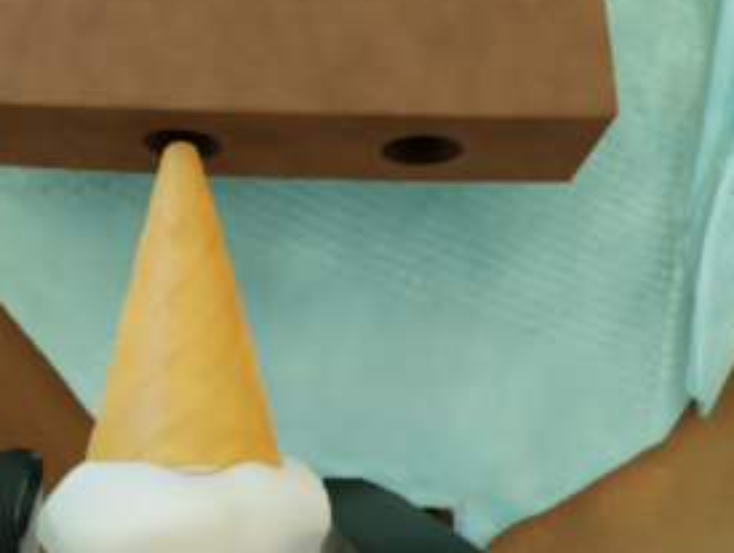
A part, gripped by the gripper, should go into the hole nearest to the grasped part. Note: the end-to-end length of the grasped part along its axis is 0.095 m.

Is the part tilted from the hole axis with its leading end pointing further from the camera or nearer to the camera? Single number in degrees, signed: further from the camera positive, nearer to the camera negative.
3
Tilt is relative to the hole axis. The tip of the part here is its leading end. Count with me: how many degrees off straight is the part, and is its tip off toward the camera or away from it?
3 degrees, away from the camera.
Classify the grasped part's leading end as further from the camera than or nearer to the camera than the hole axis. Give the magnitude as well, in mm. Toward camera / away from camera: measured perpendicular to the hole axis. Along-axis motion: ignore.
8 mm nearer
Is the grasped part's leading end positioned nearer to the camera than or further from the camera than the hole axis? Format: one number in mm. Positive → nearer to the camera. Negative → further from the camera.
8
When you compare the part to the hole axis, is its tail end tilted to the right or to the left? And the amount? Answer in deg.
6° right
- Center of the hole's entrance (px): (182, 145)
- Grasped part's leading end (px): (180, 143)
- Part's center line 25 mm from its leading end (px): (182, 291)
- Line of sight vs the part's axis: 67°
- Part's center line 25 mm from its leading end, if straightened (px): (166, 292)
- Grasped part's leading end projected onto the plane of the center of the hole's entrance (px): (182, 128)
